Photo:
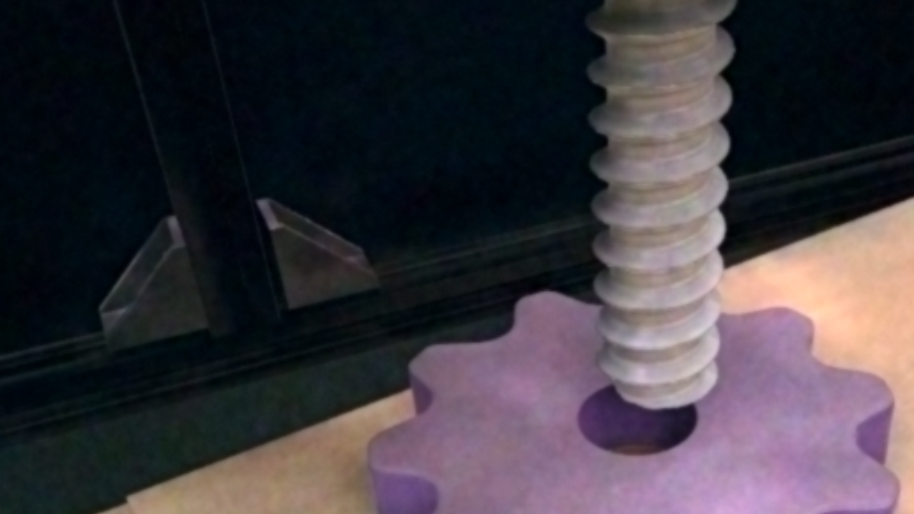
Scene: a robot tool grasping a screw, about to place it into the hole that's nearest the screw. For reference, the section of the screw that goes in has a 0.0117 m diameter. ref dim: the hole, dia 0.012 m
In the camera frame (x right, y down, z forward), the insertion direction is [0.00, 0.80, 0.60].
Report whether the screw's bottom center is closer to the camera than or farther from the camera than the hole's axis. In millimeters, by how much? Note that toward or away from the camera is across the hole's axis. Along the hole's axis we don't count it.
1.4 mm closer
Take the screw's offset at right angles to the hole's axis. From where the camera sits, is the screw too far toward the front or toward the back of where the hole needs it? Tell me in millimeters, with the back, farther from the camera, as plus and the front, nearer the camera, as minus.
-1.4 mm
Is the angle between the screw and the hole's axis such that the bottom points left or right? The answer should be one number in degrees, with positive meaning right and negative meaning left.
-0.9
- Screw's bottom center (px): (661, 377)
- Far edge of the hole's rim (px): (637, 379)
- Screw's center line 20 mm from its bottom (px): (664, 190)
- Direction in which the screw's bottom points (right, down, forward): [-0.01, 0.80, 0.60]
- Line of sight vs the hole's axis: 51.5°
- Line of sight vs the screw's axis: 53.5°
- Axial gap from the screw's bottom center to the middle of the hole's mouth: 5.8 mm
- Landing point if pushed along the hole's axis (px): (662, 423)
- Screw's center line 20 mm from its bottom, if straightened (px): (660, 190)
